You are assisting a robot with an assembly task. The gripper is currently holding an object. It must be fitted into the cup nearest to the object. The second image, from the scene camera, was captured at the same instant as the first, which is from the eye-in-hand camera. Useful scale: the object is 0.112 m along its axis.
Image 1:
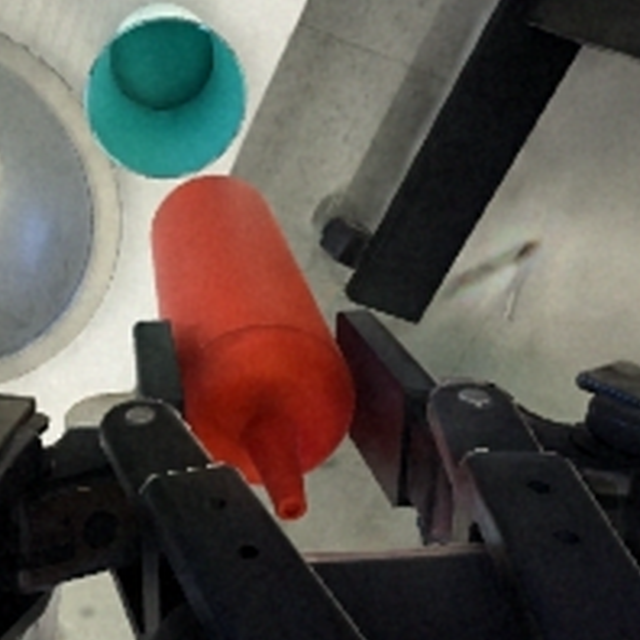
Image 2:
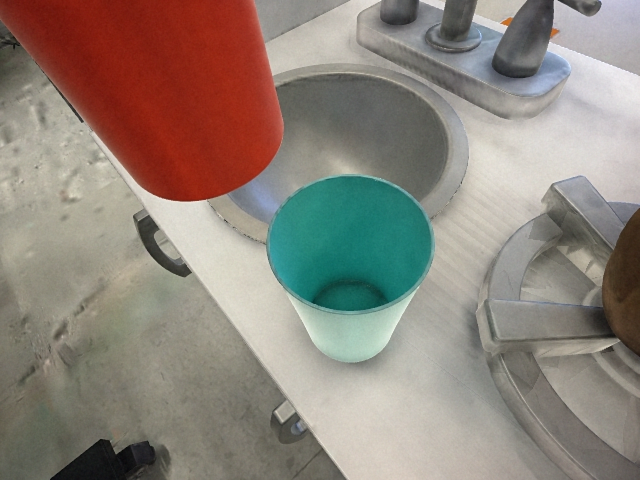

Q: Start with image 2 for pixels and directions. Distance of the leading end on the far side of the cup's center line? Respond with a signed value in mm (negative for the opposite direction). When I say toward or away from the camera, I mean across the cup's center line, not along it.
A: 9.2
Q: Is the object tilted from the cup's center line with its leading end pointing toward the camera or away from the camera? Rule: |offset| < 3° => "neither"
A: neither
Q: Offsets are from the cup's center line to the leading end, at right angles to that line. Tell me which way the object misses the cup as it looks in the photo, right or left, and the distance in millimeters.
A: Left, 29.2 millimeters
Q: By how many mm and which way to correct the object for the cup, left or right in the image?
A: 29.2 mm right
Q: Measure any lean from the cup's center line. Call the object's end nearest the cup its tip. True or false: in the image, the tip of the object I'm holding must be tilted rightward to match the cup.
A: False
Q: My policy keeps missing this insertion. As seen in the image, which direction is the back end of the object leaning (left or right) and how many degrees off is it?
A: Left, 2 degrees
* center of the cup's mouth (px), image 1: (165, 101)
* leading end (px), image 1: (211, 231)
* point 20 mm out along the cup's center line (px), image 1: (167, 118)
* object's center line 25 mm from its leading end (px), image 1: (222, 271)
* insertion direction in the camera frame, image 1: [0.04, -0.43, 0.90]
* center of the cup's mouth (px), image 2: (348, 235)
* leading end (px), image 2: (208, 143)
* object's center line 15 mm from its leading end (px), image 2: (178, 82)
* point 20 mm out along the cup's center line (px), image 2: (348, 189)
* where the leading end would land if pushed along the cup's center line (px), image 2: (246, 231)
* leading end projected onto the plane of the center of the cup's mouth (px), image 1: (203, 190)
